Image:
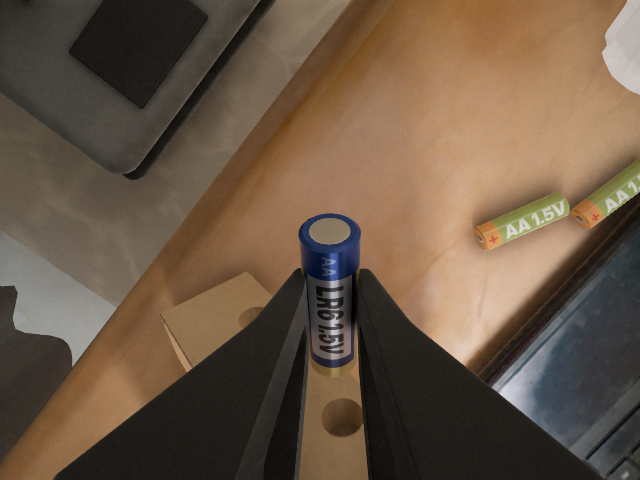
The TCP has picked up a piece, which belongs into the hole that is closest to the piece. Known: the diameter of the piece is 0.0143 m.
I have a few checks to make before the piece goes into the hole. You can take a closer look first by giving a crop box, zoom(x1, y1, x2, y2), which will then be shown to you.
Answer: zoom(200, 170, 510, 480)
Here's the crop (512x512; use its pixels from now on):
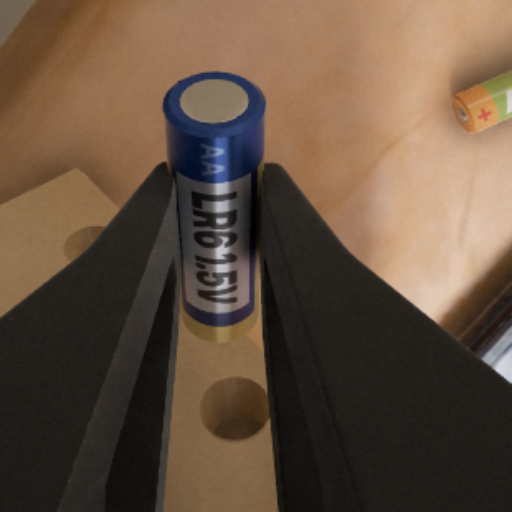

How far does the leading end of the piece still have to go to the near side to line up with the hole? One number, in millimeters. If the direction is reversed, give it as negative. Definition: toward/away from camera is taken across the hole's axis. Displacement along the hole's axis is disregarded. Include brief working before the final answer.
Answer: Leading end at (219, 311), hole at (234, 407)
Gap along the axis ≈ 33.5 mm
Pushed straight in, it lands at (236, 419)
Its miss has a component of 12.4 px to the near side
Scale that way ≈ 4.26 px/mm
Offset = 12.4 / 4.26 = 2.9 mm
=> -2.9

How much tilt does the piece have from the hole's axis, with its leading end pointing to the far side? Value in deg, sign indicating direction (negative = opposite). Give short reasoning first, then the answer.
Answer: Leading end at (219, 311)
50 mm back along its center line: (214, 101)
If it were straight, that would be at (185, 80)
The difference has a component of 22.9 px to the near side
At about 3.73 px/mm, that's 22.9 / 3.73 = 6.1 mm
Its tail end leans asin(6.1 / 50) = 7° that way, so its leading end points to the far side
=> 7

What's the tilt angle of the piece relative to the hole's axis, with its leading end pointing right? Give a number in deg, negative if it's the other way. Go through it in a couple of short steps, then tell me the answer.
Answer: Leading end at (219, 311)
50 mm back along its center line: (214, 101)
If it were straight, that would be at (185, 80)
The difference has a component of 24.7 px right
At about 7.03 px/mm, that's 24.7 / 7.03 = 3.5 mm
Its tail end leans asin(3.5 / 50) = 4° that way, so its leading end points left
=> -4
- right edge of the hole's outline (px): (270, 402)
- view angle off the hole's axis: 34°
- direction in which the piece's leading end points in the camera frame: [0.04, 0.76, 0.65]
